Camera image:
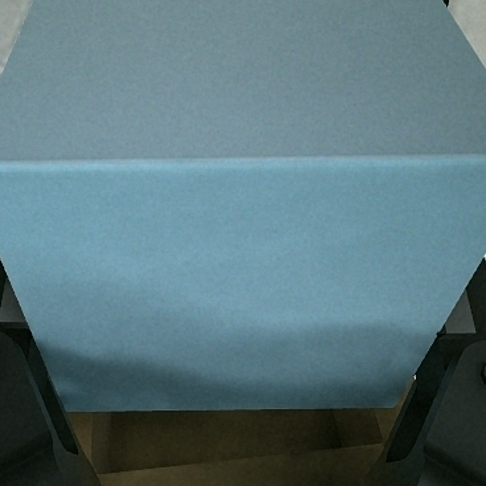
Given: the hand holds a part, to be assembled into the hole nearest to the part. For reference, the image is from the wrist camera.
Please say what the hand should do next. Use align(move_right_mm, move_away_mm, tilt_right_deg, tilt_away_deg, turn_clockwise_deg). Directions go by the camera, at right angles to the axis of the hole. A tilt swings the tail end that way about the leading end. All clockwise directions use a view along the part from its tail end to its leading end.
align(-0.2, 3.5, 1, -1, -6)
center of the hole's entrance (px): [221, 329]
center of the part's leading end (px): [224, 279]
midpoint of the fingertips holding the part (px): [229, 174]
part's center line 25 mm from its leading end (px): [226, 212]
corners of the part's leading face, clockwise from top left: [103, 185], [339, 182], [396, 413], [64, 414]
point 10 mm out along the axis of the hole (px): [222, 312]
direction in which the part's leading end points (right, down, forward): [0.02, 0.68, 0.73]
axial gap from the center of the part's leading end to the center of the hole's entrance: 31 mm
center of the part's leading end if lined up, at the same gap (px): [224, 268]
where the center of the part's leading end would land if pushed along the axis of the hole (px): [221, 340]
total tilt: 1°
